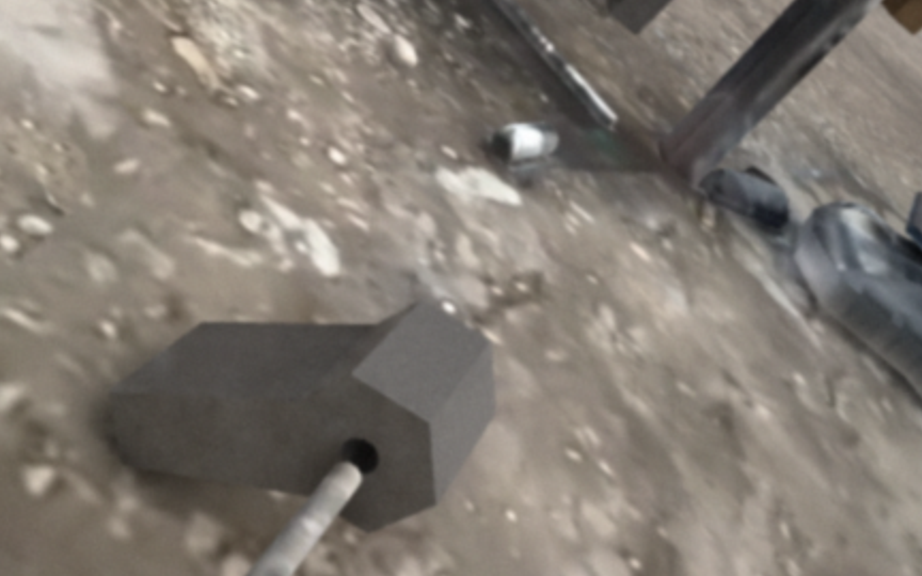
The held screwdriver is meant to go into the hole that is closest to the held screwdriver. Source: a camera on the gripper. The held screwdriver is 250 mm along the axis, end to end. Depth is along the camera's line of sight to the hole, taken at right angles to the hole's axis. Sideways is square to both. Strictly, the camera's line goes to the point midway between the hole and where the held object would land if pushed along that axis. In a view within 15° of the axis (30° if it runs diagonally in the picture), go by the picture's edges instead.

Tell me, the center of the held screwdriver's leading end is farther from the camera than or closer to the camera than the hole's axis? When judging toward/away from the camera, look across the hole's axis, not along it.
Farther

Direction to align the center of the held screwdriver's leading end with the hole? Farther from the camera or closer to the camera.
Closer

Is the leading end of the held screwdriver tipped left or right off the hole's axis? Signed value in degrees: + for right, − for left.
0

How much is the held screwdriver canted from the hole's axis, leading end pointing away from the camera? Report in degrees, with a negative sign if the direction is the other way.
0

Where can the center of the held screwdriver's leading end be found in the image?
[347, 475]

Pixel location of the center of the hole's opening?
[359, 456]

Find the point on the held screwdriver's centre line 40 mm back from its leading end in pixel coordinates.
[283, 553]

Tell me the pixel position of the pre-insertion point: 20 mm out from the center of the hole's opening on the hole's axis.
[330, 492]

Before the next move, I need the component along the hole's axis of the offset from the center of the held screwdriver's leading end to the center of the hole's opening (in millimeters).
3.2 mm

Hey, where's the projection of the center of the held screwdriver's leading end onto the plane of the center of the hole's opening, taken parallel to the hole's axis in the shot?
[351, 470]

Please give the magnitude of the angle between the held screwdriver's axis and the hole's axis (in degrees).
0°
